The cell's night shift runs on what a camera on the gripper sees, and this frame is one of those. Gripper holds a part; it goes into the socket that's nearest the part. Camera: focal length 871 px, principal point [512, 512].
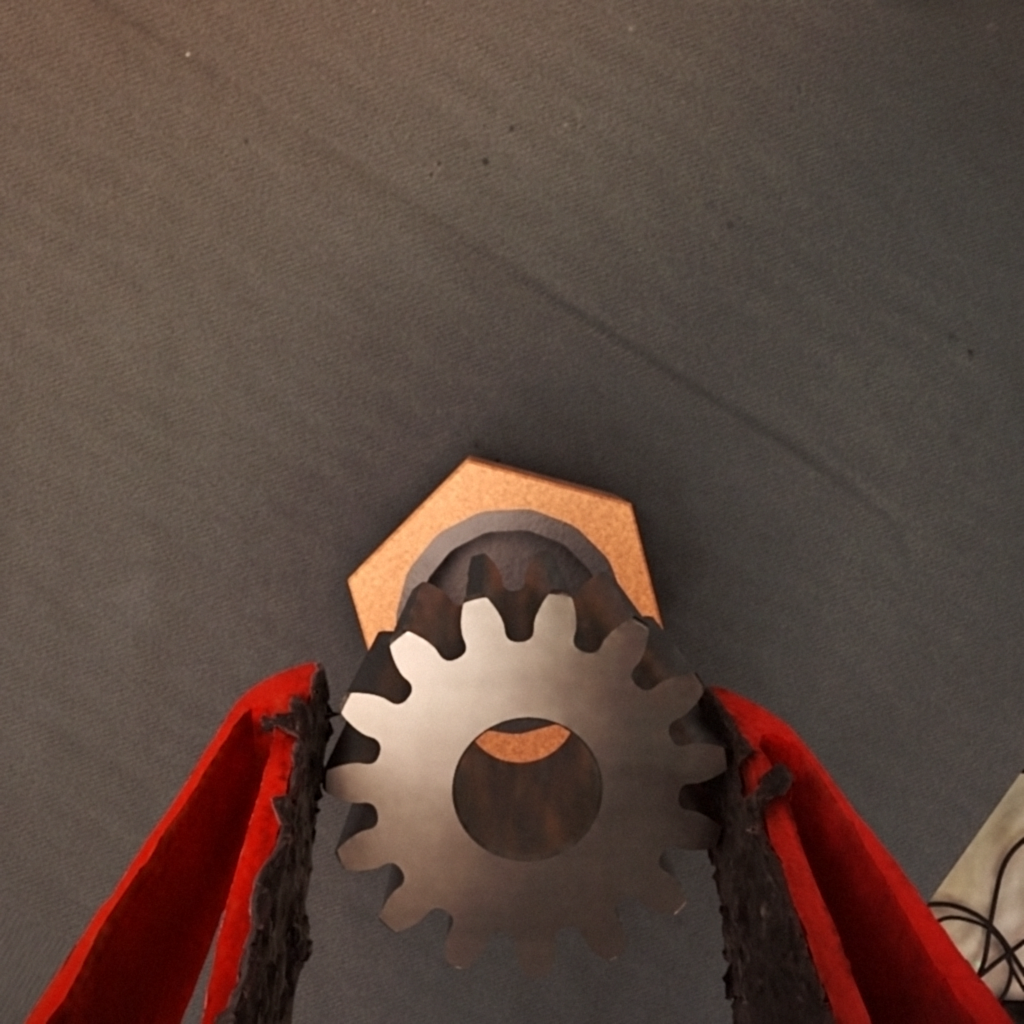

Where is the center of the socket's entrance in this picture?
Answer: [511, 622]
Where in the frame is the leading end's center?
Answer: [520, 707]
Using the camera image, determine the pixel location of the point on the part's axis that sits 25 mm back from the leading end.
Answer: [527, 787]
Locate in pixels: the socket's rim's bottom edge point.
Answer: [511, 713]
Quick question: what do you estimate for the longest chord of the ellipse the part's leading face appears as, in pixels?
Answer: 318 px
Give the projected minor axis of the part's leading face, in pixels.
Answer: 307 px
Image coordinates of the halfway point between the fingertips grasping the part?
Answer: [521, 725]
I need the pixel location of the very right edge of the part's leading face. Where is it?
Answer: [679, 706]
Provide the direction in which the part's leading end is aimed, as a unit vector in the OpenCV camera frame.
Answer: [-0.02, -0.11, 0.99]
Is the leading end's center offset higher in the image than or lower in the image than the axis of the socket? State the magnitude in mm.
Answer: Higher, 10 mm
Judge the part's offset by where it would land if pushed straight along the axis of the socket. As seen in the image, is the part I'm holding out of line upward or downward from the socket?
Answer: upward
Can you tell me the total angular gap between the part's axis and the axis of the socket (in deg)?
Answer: 1 degree
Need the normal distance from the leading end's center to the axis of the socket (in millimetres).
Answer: 10 mm
